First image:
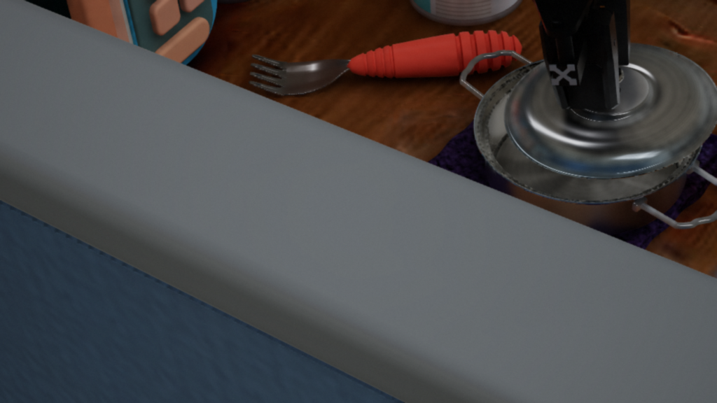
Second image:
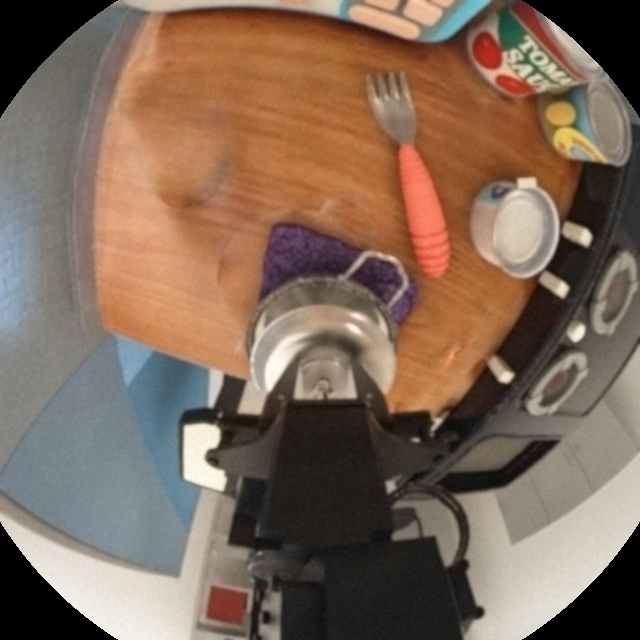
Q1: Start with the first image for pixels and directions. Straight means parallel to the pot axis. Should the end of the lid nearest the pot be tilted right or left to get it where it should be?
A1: left

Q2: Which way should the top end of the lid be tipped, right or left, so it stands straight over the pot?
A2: It should be tipped right.

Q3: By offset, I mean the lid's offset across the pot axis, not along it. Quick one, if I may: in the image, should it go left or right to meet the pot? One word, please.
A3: left

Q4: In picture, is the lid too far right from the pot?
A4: Yes

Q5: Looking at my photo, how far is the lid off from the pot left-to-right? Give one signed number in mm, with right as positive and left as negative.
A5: +10 mm
